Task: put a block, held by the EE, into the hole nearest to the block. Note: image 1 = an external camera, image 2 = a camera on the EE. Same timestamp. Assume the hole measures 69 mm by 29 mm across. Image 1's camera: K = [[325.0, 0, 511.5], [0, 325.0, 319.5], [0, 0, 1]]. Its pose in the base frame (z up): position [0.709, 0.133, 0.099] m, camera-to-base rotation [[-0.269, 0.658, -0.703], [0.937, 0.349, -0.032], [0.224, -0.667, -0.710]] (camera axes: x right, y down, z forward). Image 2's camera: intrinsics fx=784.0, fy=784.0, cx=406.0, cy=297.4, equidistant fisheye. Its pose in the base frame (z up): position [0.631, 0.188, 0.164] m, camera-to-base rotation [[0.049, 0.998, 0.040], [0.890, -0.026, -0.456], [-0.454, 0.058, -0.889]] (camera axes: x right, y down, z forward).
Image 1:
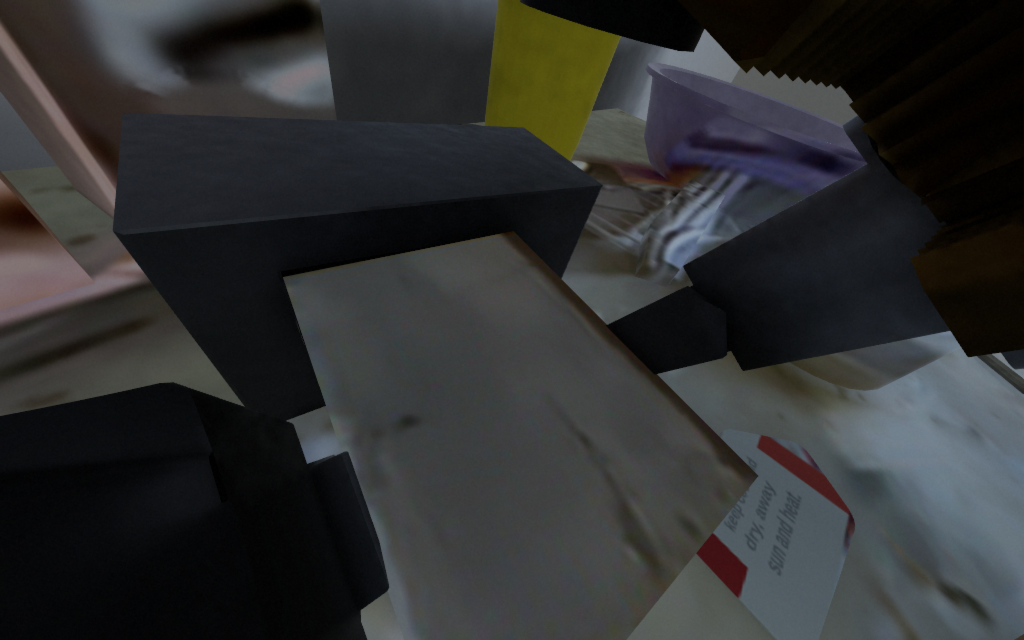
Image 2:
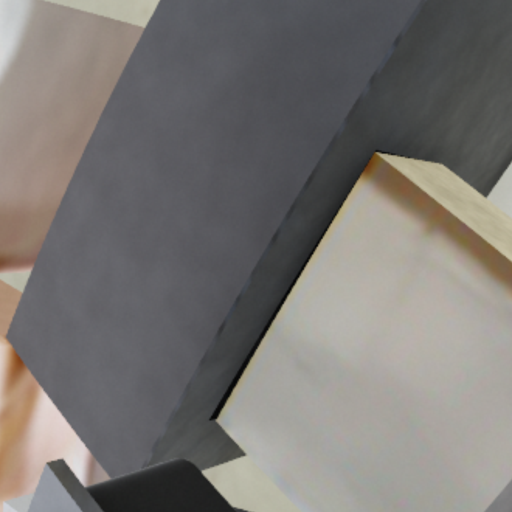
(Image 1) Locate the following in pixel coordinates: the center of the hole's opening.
[416, 285]

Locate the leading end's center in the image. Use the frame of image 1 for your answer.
[419, 285]

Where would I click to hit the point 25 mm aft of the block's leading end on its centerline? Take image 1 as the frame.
[455, 341]

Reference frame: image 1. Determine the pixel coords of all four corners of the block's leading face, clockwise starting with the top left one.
[282, 277], [513, 231], [499, 290], [311, 348]

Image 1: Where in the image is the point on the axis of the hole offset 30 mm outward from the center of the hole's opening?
[459, 354]

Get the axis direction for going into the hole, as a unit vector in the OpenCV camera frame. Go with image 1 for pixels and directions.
[-0.54, -0.69, 0.48]

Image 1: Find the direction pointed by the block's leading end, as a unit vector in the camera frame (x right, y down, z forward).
[-0.55, -0.68, 0.48]

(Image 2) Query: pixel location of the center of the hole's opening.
[323, 292]

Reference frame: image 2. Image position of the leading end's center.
[327, 293]

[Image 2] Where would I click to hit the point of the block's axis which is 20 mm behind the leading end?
[393, 354]

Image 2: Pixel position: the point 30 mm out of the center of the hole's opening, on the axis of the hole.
[425, 386]

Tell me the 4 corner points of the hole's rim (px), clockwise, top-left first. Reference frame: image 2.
[375, 149], [441, 164], [285, 399], [208, 421]

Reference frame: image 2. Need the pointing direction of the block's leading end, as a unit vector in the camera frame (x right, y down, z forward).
[-0.71, -0.62, 0.33]

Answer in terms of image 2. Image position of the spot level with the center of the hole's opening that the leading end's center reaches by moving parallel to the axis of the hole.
[324, 290]

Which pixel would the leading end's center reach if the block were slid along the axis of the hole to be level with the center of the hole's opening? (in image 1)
[418, 283]

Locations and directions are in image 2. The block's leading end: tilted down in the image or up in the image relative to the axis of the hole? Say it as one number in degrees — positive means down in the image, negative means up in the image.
0

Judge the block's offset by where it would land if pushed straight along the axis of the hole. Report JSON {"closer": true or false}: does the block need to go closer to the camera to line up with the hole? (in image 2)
{"closer": false}

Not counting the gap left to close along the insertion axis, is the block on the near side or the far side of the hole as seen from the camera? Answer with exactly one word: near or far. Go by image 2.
near

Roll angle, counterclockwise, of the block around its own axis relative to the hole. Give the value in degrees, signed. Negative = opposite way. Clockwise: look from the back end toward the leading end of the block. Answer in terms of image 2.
2

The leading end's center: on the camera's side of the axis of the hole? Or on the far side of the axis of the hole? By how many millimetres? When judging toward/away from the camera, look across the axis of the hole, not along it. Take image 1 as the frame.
0.1 mm to the camera's side

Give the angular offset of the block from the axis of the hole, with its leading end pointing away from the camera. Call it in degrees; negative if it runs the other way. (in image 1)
0
